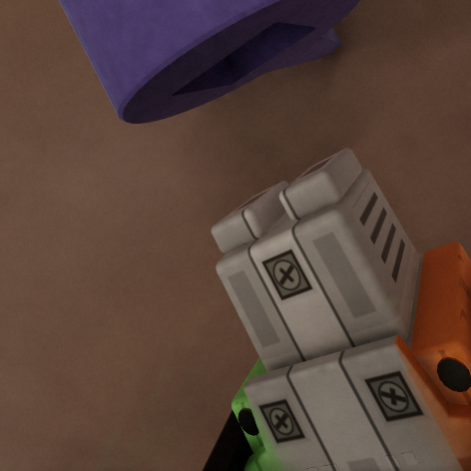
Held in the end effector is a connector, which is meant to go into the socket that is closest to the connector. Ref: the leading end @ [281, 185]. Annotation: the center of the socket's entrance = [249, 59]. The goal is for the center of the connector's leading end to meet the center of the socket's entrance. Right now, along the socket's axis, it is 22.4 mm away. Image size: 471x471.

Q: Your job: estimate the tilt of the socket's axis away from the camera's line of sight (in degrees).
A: 78°
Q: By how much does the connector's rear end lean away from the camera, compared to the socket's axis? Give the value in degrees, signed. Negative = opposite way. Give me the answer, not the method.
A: -1
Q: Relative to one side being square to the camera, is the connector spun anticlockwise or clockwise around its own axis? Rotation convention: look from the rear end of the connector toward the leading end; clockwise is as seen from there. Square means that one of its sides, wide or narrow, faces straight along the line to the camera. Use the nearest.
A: anticlockwise
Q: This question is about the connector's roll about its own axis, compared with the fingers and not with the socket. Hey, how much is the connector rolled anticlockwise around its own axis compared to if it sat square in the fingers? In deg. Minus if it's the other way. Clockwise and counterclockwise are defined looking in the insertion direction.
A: 0
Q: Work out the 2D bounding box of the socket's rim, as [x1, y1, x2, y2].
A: [169, 21, 317, 96]
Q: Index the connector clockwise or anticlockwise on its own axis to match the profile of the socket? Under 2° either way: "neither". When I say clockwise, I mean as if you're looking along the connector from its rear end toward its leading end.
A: neither
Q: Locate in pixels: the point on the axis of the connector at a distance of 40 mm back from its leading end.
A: [411, 422]
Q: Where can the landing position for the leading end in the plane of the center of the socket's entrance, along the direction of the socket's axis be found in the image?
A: [217, 68]
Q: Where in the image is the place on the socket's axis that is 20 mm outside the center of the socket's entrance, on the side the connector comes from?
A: [302, 153]
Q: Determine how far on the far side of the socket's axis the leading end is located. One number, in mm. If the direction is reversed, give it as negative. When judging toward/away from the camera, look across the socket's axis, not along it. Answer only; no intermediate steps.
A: -6.5
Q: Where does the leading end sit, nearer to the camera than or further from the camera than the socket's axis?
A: nearer
